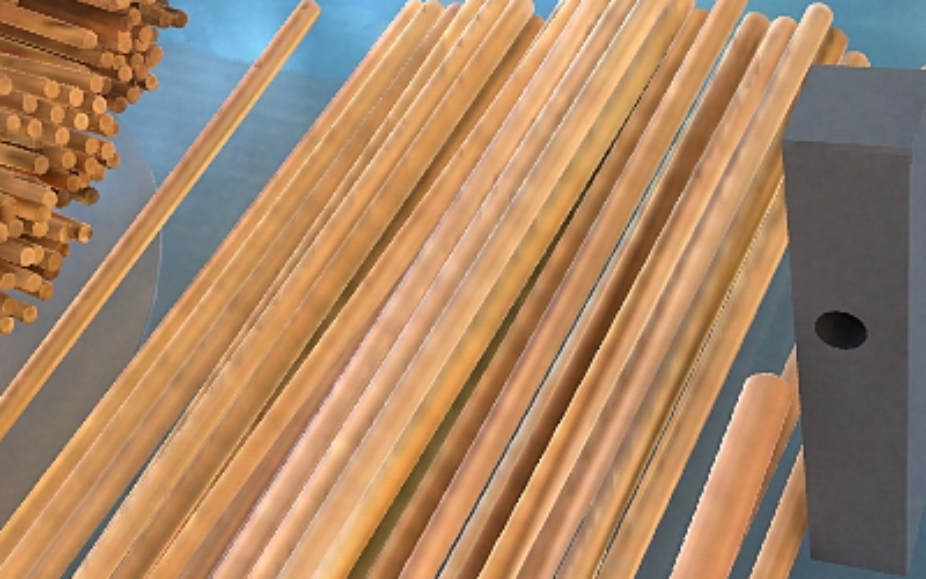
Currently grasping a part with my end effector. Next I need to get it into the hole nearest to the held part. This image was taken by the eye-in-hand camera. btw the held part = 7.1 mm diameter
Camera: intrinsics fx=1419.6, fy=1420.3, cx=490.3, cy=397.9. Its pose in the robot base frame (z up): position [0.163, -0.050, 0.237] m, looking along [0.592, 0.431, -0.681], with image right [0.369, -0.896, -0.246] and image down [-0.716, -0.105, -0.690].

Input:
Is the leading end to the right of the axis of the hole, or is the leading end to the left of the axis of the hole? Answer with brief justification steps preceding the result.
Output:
Leading end at [769, 388], hole at [840, 330]
Gap along the axis ≈ 13.4 mm
Pushed straight in, it lands at [791, 325]
Its miss has a component of 47.9 px to the left
Scale that way ≈ 6.82 px/mm
Offset = 47.9 / 6.82 = 7.0 mm
Answer: Left
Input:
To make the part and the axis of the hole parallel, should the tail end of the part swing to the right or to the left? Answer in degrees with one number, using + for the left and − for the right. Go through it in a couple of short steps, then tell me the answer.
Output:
Leading end at [769, 388]
30 mm back along its center line: [709, 548]
If it were straight, that would be at [712, 549]
The difference has a component of 2.9 px to the left
At about 7.67 px/mm, that's 2.9 / 7.67 = 0.4 mm
Its tail end leans asin(0.4 / 30) = 1° that way, so its leading end points to the right
Answer: -1
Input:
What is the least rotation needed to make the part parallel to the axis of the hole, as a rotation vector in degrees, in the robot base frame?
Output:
[0, -1, 1]
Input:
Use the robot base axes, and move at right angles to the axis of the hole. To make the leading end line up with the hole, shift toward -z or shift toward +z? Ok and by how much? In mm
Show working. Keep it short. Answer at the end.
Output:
Move to the right ≈ 7.0 mm, along [0.00, -0.95, -0.31]
Move away from the viewer ≈ -2.1 mm, along [0.00, 0.31, -0.95]
z: 7.0 × -0.31 + -2.1 × -0.95 = -0.2 mm
Answer: 0.2 mm -z
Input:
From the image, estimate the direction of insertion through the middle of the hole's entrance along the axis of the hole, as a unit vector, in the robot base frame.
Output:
[1.00, 0.00, 0.00]
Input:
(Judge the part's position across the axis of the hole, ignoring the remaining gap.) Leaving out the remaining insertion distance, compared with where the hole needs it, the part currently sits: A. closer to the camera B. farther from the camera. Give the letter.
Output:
B
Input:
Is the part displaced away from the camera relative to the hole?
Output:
Yes
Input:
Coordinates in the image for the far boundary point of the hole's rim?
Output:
[834, 347]
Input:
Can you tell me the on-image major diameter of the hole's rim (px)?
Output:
55
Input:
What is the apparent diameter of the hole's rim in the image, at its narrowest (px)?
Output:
37
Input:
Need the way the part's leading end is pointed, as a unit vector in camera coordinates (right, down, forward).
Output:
[0.38, -0.71, 0.59]
